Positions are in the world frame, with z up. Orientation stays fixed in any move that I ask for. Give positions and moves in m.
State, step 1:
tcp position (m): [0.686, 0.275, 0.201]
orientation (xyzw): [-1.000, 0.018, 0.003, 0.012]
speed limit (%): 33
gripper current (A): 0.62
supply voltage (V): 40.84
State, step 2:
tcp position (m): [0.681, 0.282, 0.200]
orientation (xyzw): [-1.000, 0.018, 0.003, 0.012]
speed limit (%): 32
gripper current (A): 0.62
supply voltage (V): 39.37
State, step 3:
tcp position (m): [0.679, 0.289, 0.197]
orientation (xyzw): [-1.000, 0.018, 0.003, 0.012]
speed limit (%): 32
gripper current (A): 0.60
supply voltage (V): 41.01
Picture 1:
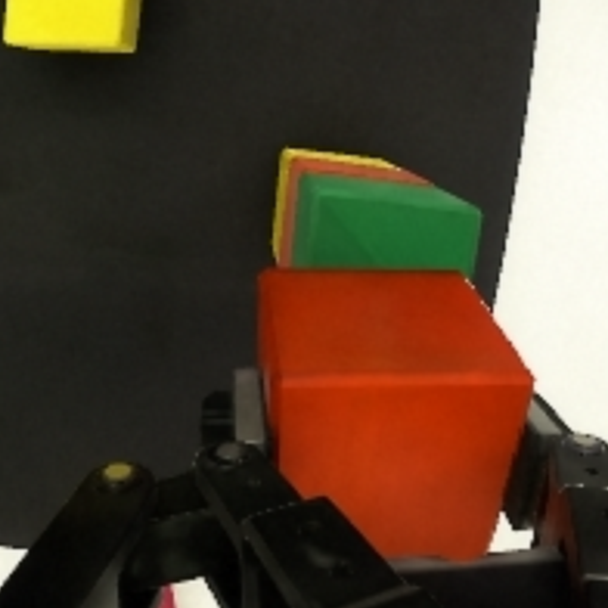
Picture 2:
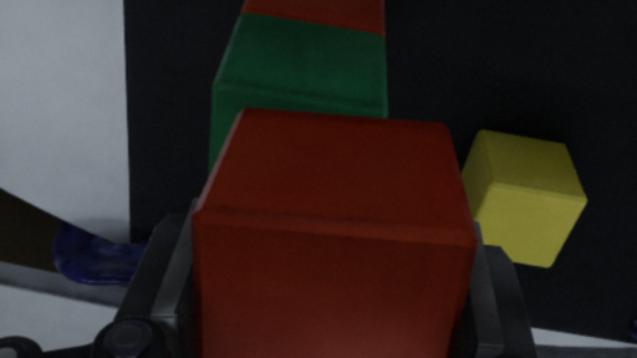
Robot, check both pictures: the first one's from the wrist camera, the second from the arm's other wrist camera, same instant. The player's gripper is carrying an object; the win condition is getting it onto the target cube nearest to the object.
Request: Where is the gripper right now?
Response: [0.679, 0.289, 0.197]

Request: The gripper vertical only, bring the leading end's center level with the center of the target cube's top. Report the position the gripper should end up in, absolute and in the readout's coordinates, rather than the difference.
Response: [0.679, 0.289, 0.168]

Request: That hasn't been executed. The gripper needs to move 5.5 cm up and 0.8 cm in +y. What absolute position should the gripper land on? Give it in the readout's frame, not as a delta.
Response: [0.679, 0.297, 0.252]
